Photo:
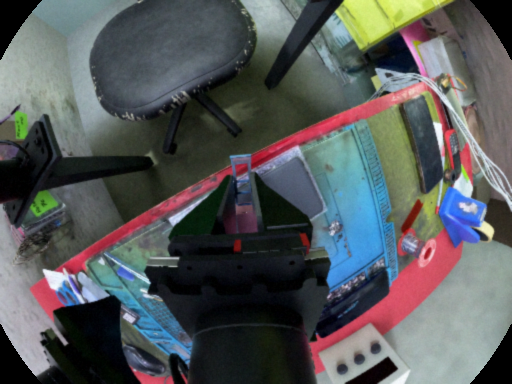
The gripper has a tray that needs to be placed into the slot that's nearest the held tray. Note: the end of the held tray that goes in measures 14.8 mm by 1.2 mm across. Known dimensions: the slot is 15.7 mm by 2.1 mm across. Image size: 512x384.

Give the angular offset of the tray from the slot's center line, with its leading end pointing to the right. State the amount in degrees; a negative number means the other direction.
0.0
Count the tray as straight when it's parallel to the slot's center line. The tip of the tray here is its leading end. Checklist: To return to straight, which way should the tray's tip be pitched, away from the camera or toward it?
The tip should be pitched 9.0° toward the camera.
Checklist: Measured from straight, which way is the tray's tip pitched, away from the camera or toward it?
The tip is pitched 9.0° away from the camera.
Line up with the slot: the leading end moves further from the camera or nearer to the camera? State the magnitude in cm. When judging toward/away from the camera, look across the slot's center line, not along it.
Hard to tell from this view: probably between 0.1 cm nearer and 1.2 cm further. A closer look or another angle would help.
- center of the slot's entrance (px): [252, 211]
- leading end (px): [245, 205]
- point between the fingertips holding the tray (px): [243, 187]
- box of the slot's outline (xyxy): [243, 210, 261, 212]
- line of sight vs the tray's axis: 67.2 degrees
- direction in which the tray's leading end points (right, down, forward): [0.07, 0.94, 0.33]
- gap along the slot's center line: 0.7 cm
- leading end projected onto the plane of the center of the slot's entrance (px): [245, 213]
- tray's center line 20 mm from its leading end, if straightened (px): [242, 181]
